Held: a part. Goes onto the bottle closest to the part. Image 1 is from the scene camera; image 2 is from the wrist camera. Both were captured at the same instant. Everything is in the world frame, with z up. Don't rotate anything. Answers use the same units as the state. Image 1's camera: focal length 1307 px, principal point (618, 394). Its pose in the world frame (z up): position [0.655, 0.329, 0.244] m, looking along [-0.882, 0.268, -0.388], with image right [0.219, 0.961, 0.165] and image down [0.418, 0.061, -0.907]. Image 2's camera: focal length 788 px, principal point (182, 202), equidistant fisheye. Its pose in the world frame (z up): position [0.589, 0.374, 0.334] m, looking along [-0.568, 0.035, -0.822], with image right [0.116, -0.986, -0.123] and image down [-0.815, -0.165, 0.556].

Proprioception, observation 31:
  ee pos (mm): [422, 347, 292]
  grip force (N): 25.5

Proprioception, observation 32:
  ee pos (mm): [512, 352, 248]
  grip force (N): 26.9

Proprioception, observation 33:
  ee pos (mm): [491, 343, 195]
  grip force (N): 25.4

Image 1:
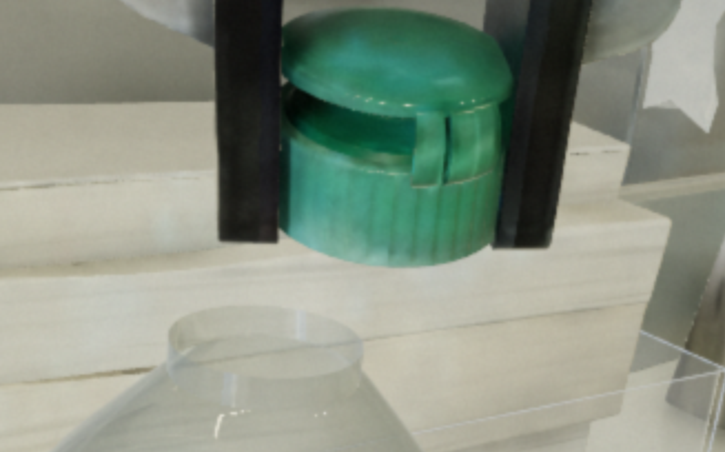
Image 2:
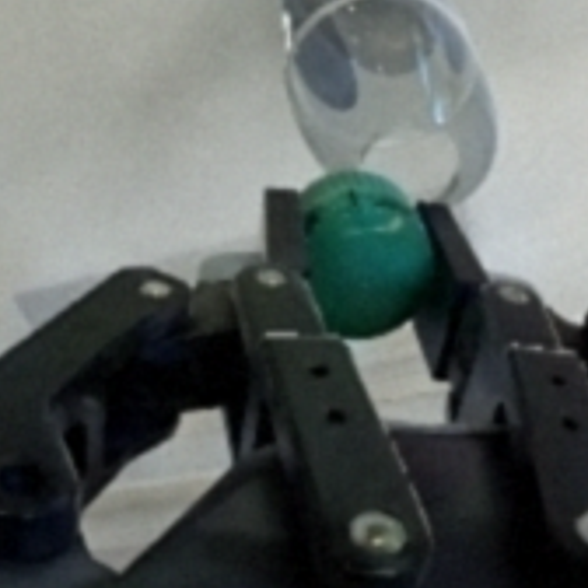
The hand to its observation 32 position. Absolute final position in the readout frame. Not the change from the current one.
[512, 352, 248]
